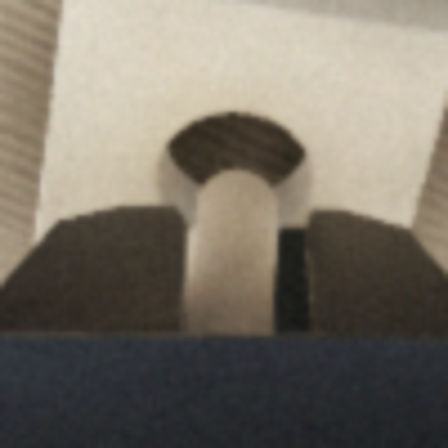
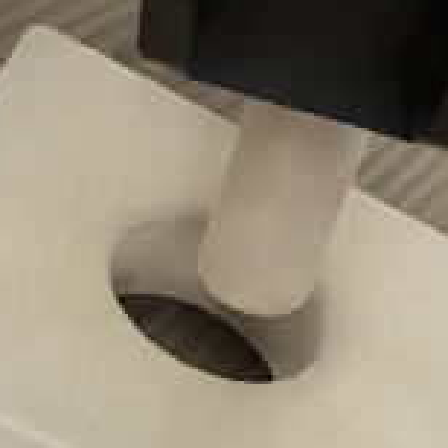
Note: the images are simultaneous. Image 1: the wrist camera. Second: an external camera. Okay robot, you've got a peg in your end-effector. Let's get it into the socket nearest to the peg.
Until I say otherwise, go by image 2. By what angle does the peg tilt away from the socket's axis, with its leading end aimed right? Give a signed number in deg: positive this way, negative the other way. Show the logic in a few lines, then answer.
Leading end at (252, 280)
10 mm back along its center line: (285, 185)
If it were straight, that would be at (303, 193)
The difference has a component of 19.0 px left
At about 13.72 px/mm, that's 19.0 / 13.72 = 1.4 mm
Its tail end leans asin(1.4 / 10) = 8° that way, so its leading end points right
Final answer: 8
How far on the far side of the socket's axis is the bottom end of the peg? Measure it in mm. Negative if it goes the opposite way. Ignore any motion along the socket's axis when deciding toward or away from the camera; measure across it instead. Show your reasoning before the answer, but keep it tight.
Image 2: leading end at (252, 280), socket at (223, 292)
Image 1: leading end at (236, 202), socket at (234, 180)
Let g be the gap along the axis, d the offset away from image 2's camera, and s the offset to the right in image 2
s ≈ 1.5 mm
In image 2 it looks 1.9 mm out along the axis: 0.76 g + 0.65 d = 1.9
In image 1 it looks 0.4 mm across the axis (right is positive): 0.98 d - 0.2 s = 0.4
Solving: g = 1.9 mm, d = 0.7 mm
Final answer: 0.7
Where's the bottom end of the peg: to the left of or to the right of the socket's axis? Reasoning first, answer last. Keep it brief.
Leading end at (252, 280), socket at (223, 292)
Gap along the axis ≈ 2.0 mm
Pushed straight in, it lands at (243, 297)
Its miss has a component of 19.6 px right
Scale that way ≈ 13.07 px/mm
Offset = 19.6 / 13.07 = 1.5 mm
Final answer: Right
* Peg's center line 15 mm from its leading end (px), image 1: (234, 268)
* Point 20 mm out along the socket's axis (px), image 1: (228, 291)
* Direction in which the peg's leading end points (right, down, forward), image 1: [-0.05, -0.38, 0.93]
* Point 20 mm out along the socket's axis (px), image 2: (327, 110)
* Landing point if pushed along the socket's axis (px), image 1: (237, 192)
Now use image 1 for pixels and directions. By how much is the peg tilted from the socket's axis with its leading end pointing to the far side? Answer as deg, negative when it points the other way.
8
